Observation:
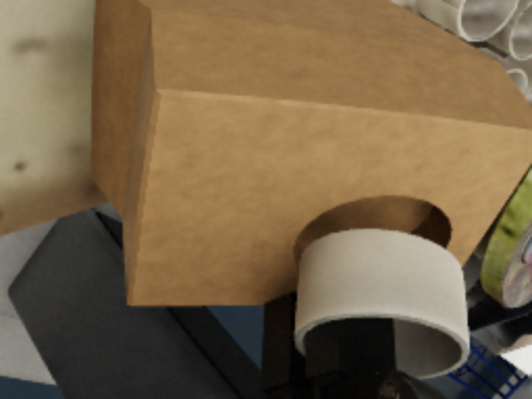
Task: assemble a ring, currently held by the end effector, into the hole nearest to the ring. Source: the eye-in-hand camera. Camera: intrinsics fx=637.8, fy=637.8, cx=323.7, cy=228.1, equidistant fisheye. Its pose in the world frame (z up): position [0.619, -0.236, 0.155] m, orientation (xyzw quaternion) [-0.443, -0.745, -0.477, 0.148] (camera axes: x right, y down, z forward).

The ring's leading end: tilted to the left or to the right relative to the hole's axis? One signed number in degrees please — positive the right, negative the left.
16
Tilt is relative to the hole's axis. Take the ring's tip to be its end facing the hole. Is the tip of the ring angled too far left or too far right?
Too far right
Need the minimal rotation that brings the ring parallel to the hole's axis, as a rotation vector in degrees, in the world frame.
[-8, -14, -2]
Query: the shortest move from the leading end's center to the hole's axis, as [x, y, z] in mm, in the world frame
[-1.2, -1.4, 0.0]
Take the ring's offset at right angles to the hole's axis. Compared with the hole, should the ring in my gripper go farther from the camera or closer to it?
It should go closer to the camera.
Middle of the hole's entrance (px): (375, 245)
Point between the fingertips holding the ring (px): (328, 290)
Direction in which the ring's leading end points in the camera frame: [0.04, -0.80, 0.60]
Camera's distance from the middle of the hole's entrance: 13.1 cm
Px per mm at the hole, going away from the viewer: 2.9
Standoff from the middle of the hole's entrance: 5.5 mm
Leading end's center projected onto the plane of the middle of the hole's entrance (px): (375, 250)
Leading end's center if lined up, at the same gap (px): (383, 266)
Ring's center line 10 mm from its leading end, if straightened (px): (397, 311)
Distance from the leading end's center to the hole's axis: 1.8 mm
